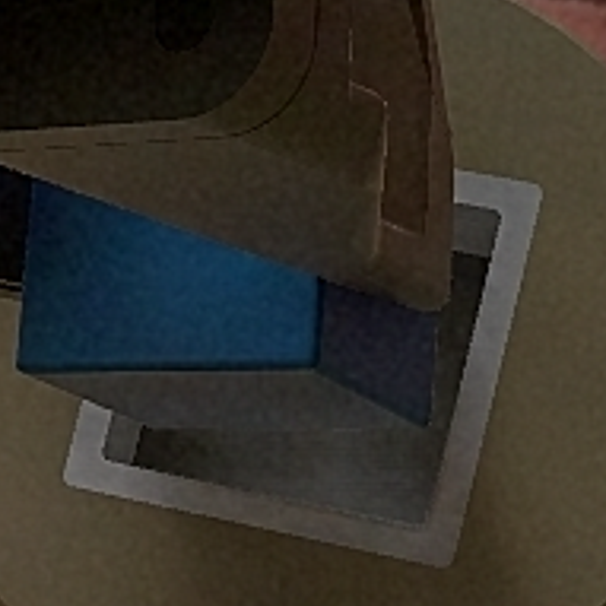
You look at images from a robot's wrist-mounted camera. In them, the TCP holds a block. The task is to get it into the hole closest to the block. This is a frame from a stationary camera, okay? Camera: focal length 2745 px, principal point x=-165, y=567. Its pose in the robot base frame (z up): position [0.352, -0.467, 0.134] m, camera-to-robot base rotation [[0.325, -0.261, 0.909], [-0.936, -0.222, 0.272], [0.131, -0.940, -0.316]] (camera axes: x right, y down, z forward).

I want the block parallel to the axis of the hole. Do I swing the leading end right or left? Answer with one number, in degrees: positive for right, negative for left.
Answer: -17.5
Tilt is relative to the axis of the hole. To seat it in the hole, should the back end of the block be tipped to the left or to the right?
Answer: right
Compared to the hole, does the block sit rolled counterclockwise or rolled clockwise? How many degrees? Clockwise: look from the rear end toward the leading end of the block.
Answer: Counterclockwise, 8.6°
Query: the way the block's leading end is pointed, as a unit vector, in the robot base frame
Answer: [0.90, -0.30, -0.33]
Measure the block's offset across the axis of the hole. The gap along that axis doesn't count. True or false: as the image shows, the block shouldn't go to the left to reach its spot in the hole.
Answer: False
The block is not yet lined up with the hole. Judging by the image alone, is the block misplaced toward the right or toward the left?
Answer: Toward the right
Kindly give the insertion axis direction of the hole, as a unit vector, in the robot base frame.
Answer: [0.90, 0.00, -0.43]
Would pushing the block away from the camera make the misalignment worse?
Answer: Yes
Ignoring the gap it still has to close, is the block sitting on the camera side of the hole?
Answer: No
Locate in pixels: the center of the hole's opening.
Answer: x=299, y=336
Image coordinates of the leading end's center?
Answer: x=299, y=282
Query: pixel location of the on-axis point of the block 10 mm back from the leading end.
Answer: x=251, y=254
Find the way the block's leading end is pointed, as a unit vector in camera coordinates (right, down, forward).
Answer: [0.53, 0.14, 0.84]
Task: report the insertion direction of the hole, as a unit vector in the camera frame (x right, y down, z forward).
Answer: [0.24, 0.17, 0.96]
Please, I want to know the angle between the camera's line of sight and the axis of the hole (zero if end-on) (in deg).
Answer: 15.0°
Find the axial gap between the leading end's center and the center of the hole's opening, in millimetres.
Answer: 5 mm
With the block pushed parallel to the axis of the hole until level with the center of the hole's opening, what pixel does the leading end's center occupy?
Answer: x=303, y=296
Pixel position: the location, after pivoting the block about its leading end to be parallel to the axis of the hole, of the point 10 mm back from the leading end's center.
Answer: x=289, y=249
